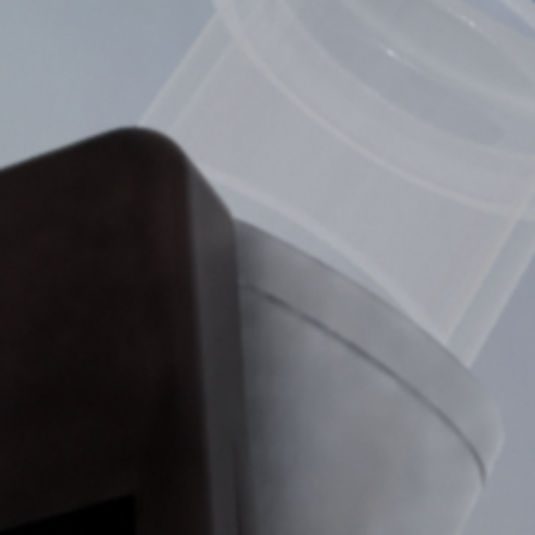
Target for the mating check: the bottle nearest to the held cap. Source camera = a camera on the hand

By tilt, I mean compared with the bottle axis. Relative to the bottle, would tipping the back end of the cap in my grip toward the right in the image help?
No
